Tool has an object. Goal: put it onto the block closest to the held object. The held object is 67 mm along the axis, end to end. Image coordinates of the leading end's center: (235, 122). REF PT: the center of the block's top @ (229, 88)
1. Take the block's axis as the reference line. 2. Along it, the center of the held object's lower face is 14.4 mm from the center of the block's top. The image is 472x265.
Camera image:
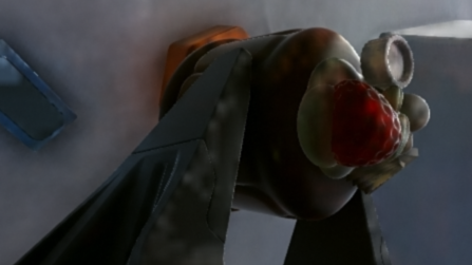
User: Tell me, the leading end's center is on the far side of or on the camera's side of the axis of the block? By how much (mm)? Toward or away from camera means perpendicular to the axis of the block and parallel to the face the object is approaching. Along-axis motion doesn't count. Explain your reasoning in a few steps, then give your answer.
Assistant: Leading end at (235, 122), block at (229, 88)
Gap along the axis ≈ 14.4 mm
Pushed straight on, it lands at (213, 114)
Its miss has a component of 7.9 px towards the camera
Scale that way ≈ 1.91 px/mm
Offset = 7.9 / 1.91 = 4.1 mm
Answer: 4.1 mm to the camera's side
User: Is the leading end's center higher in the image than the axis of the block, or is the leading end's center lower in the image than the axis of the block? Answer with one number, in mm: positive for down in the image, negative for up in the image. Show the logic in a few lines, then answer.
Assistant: Leading end at (235, 122), block at (229, 88)
Gap along the axis ≈ 14.4 mm
Pushed straight on, it lands at (213, 114)
Its miss has a component of 29.4 px down in the image
Scale that way ≈ 2.43 px/mm
Offset = 29.4 / 2.43 = 12.1 mm
Answer: 12.1
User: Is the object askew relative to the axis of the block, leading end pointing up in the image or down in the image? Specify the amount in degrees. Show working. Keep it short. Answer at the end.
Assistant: Leading end at (235, 122)
50 mm back along its center line: (353, 121)
If it were straight, that would be at (348, 166)
The difference has a component of 44.6 px up in the image
At about 3.65 px/mm, that's 44.6 / 3.65 = 12.2 mm
Its back end leans asin(12.2 / 50) = 14° that way, so its leading end points down in the image
Answer: 14° down
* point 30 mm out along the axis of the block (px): (281, 103)
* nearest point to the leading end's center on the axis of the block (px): (252, 95)
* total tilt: 14°
